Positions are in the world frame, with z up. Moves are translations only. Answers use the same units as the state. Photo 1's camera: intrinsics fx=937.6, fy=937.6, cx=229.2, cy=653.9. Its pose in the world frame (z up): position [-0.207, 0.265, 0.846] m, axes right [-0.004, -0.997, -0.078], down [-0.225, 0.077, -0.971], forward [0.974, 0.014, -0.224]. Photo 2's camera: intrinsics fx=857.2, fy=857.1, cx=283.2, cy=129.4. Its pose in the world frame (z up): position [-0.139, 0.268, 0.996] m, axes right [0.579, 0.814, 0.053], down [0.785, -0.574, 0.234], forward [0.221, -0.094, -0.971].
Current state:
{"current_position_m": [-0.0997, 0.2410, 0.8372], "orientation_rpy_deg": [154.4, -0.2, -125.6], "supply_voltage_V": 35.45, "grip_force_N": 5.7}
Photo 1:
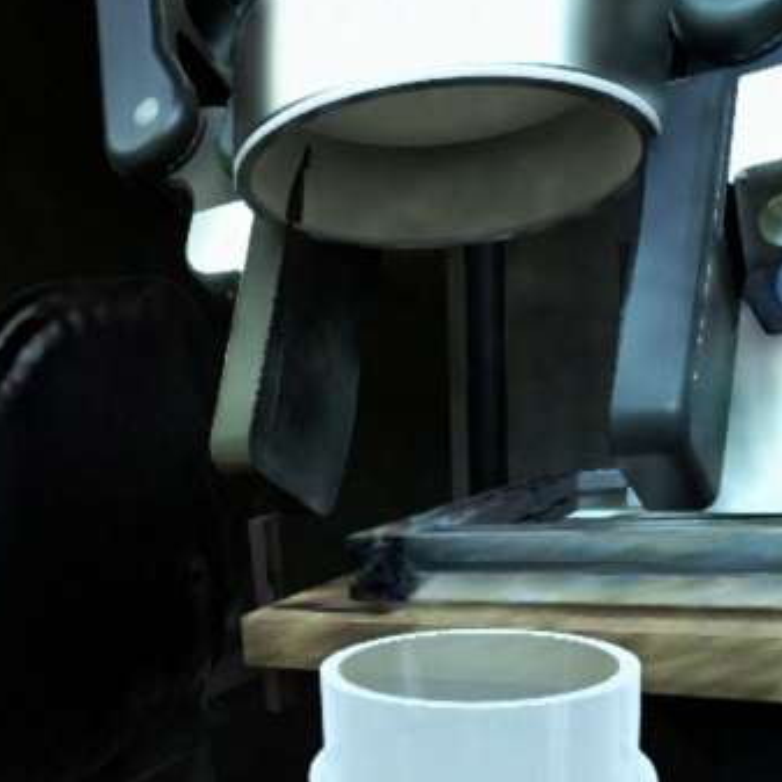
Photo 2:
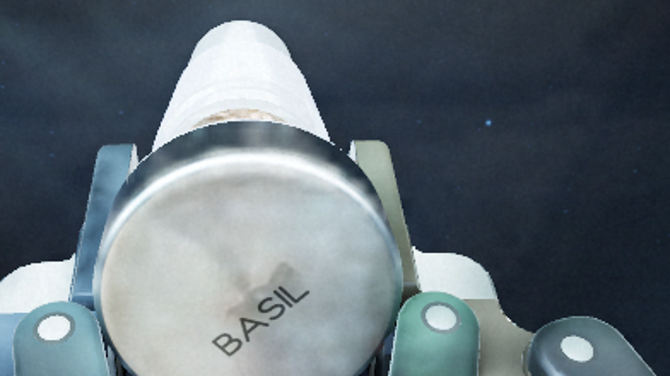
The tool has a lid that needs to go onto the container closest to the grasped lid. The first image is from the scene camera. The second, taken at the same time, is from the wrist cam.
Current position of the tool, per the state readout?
[-0.0997, 0.2410, 0.8372]
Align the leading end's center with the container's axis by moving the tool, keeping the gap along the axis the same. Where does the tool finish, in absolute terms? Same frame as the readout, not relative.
[-0.0948, 0.2370, 0.8372]
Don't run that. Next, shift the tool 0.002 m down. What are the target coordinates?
[-0.0997, 0.2410, 0.8352]
